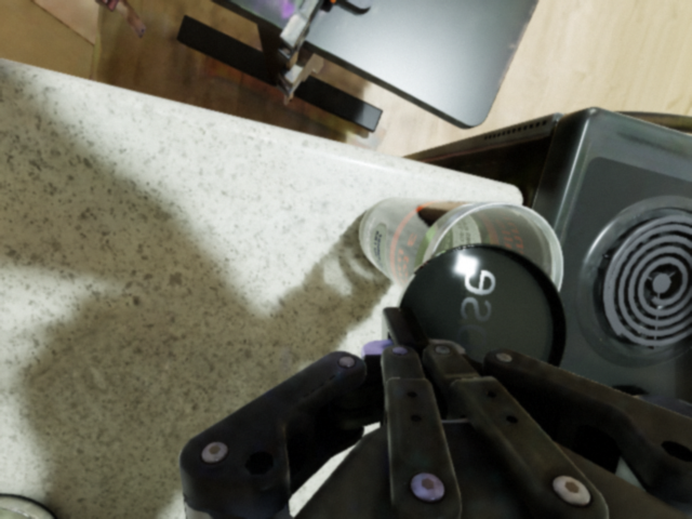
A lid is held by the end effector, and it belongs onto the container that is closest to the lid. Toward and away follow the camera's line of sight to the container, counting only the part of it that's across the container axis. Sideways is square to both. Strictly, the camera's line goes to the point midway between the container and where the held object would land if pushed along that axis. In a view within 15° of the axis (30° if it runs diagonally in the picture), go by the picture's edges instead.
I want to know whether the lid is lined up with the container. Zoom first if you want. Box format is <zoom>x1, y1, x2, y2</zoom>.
<zoom>290, 80, 630, 420</zoom>
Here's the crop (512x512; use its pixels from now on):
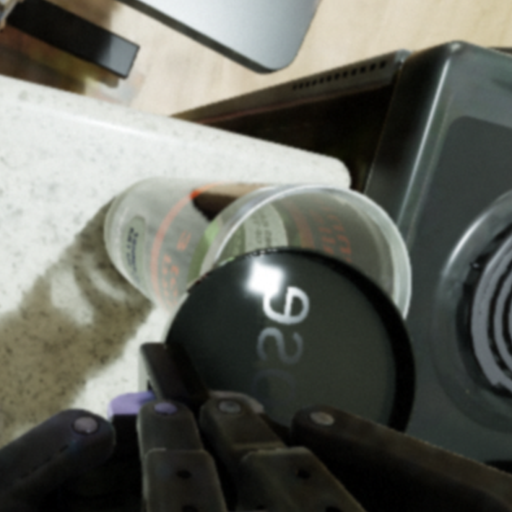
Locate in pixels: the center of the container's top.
(310, 297)
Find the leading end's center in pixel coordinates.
(279, 374)
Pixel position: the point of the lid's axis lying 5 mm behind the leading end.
(286, 376)
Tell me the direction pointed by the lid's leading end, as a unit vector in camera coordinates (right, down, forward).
[-0.05, 0.02, 1.00]
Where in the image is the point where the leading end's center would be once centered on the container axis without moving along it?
(346, 312)
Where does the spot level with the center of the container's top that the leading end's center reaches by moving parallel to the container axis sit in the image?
(250, 352)
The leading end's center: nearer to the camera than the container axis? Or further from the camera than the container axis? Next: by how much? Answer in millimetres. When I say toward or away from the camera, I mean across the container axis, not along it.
Nearer, 8.5 mm
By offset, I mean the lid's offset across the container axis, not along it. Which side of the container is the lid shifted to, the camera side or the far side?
The camera side, 8.5 mm.
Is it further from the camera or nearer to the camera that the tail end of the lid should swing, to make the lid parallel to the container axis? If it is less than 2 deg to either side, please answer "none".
Further
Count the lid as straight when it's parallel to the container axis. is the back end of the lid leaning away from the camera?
no
